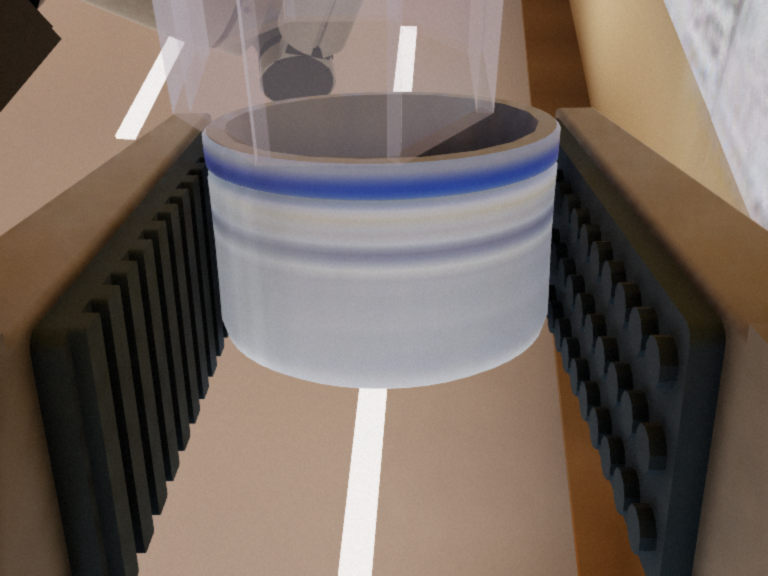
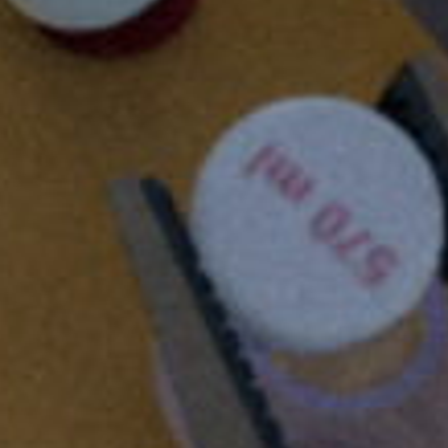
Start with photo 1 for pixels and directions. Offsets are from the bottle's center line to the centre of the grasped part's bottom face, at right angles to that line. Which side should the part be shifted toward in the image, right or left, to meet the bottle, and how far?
Left, 3.8 mm
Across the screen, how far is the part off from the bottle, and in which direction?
3.8 mm to the right
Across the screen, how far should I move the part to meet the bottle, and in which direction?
3.8 mm to the left
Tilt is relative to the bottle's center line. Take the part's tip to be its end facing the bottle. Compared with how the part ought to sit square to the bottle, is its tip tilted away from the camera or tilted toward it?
Away from the camera
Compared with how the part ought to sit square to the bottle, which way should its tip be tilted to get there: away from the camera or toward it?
Toward it
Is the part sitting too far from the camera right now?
Yes
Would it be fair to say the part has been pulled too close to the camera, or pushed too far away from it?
pushed
